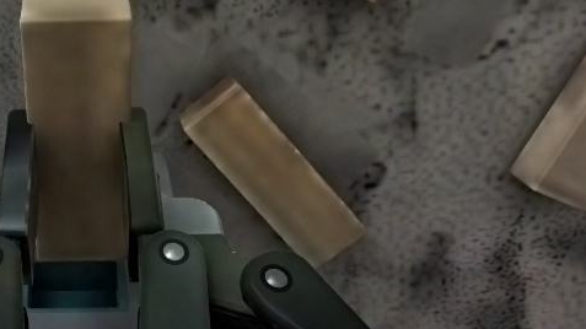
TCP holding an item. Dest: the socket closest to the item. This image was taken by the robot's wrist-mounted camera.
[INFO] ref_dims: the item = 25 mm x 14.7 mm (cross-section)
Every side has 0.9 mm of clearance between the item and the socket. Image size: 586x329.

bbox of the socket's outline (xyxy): [26, 260, 120, 308]

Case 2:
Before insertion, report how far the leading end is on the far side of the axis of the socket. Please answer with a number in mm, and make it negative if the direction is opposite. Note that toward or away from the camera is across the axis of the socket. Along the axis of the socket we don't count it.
0

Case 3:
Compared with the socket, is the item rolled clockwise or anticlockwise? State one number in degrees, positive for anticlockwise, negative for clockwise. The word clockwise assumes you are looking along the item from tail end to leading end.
0
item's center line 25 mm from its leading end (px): (80, 173)

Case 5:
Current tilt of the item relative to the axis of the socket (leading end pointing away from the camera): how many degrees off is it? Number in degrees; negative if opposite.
-1
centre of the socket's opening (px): (73, 283)
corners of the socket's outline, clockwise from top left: (29, 262), (116, 260), (120, 307), (26, 308)
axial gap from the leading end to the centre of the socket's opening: 18 mm
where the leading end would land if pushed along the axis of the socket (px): (83, 284)
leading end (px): (82, 241)
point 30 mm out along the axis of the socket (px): (70, 209)
